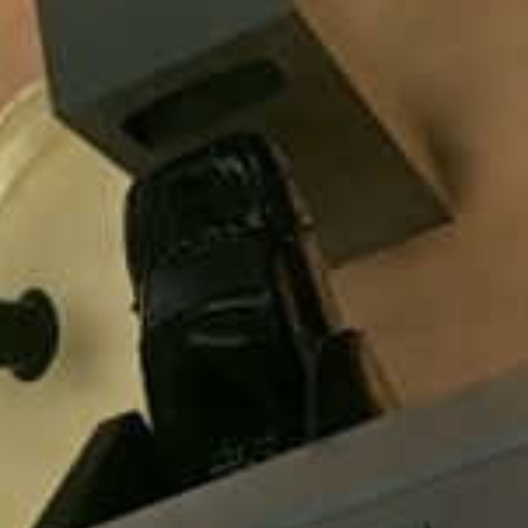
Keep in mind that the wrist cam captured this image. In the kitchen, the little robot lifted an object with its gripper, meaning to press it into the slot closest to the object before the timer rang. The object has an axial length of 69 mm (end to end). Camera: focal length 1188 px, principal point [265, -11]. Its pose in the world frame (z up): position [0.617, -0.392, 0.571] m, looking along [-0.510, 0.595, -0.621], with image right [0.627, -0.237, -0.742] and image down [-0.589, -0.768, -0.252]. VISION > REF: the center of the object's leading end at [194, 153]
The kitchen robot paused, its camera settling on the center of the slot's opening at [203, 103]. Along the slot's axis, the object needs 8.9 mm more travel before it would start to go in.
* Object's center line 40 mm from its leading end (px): [256, 393]
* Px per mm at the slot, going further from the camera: 3.2
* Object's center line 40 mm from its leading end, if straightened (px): [251, 392]
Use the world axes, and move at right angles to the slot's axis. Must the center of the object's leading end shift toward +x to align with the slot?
Yes
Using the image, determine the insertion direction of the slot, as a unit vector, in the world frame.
[0.00, 1.00, 0.00]
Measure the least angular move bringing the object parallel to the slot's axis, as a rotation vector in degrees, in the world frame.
[-1, 0, 0]
